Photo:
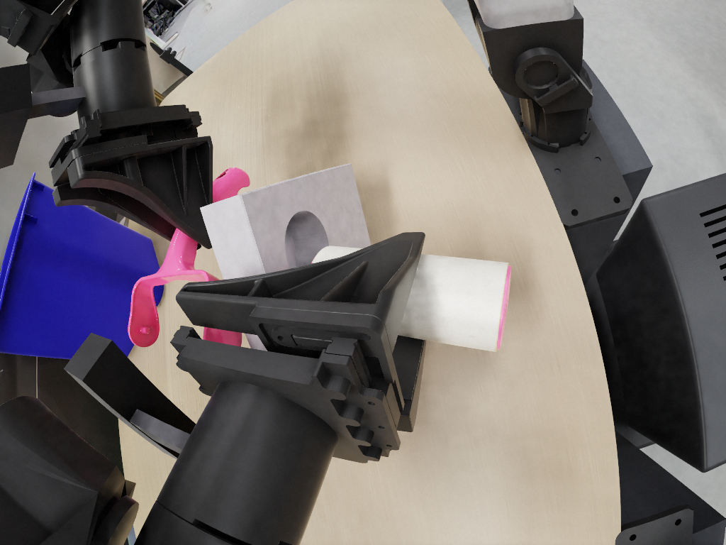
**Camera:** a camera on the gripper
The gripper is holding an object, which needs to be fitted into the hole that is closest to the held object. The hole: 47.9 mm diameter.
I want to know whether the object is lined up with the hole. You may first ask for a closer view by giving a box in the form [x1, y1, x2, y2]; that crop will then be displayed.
[230, 40, 590, 400]
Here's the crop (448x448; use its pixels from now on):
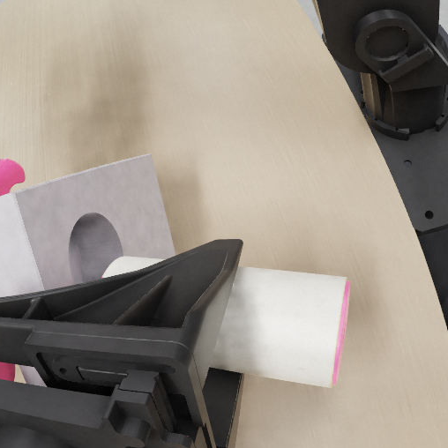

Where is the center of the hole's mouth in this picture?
(98, 259)

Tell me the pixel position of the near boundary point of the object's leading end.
(92, 307)

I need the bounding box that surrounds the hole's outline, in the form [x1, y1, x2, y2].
[68, 212, 124, 306]

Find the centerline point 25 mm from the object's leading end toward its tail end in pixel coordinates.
(167, 309)

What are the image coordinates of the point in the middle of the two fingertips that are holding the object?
(234, 284)

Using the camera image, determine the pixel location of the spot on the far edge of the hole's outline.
(124, 258)

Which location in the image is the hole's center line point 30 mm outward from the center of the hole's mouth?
(151, 252)

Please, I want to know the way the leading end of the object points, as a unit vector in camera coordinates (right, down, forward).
[-0.89, -0.11, 0.44]

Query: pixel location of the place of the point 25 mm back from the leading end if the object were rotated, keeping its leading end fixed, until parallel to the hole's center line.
(167, 298)

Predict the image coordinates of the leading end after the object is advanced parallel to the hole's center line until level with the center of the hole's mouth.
(92, 303)

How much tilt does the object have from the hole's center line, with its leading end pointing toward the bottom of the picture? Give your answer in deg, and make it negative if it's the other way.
-10

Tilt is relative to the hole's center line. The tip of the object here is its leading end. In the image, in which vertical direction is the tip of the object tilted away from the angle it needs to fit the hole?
Up

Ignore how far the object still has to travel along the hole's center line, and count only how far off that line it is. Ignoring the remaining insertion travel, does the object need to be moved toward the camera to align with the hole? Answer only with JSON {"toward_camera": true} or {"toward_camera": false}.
{"toward_camera": false}

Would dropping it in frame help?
No

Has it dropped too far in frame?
Yes
